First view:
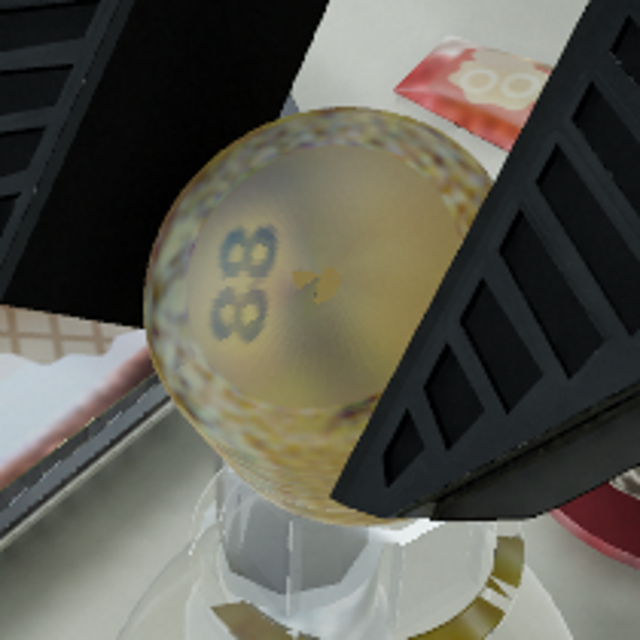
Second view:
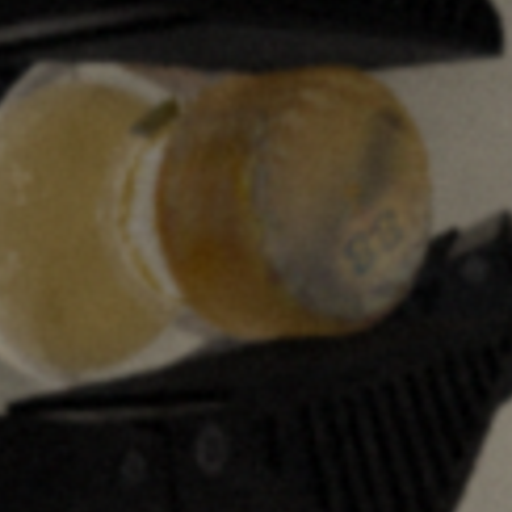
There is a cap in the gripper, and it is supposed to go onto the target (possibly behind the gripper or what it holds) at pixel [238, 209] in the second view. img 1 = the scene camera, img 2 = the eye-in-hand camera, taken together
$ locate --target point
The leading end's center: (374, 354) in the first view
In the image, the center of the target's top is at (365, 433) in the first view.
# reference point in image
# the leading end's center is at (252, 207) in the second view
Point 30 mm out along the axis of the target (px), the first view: (387, 167)
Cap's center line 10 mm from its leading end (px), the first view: (344, 308)
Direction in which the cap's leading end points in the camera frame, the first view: [0.21, 0.28, 0.94]
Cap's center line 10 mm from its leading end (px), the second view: (309, 202)
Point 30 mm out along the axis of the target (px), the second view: (296, 201)
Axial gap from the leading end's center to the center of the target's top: 10 mm
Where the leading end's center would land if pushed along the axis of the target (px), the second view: (235, 209)
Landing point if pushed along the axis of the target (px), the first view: (368, 431)
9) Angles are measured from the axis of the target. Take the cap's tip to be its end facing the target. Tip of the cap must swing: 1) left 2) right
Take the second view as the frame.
2
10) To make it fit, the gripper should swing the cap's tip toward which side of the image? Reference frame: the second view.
Right
